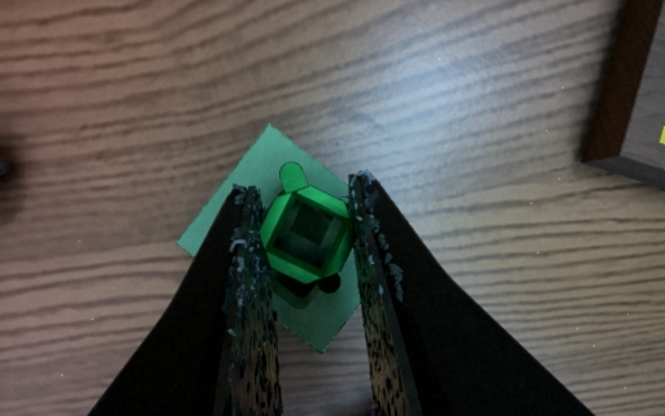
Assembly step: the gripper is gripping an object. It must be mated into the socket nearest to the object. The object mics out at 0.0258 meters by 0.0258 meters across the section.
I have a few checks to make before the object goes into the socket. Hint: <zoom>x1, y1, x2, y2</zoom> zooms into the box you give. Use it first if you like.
<zoom>220, 60, 500, 340</zoom>
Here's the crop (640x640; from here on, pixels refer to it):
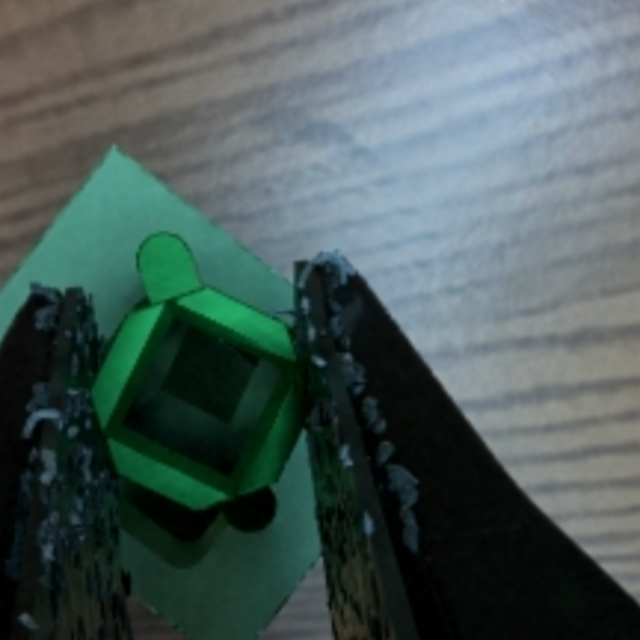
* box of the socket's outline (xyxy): [20, 285, 314, 578]
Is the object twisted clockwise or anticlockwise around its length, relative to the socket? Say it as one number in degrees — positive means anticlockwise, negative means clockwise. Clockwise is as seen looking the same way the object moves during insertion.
12
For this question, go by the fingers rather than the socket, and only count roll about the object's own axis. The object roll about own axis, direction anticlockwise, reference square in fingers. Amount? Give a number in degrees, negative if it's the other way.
-32
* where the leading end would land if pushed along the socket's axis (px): x=211, y=370
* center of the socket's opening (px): x=168, y=432
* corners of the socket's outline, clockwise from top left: x=150, y=285, x=314, y=412, x=187, y=578, x=20, y=451
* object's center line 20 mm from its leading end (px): x=208, y=380
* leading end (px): x=211, y=371
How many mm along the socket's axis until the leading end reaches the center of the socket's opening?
Unclear from nearly end-on: roughly 0 to 8 mm. A side view would help.
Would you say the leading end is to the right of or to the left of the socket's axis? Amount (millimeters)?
5.9 mm right
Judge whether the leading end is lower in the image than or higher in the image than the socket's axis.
higher
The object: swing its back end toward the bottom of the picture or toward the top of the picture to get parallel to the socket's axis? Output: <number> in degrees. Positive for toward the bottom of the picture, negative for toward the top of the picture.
-1
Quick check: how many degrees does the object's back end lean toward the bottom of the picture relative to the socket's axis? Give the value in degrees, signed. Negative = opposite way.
1
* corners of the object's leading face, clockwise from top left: x=167, y=244, x=337, y=327, x=255, y=497, x=83, y=415
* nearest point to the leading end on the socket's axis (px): x=167, y=433
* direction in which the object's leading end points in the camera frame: [-0.03, -0.01, 1.00]
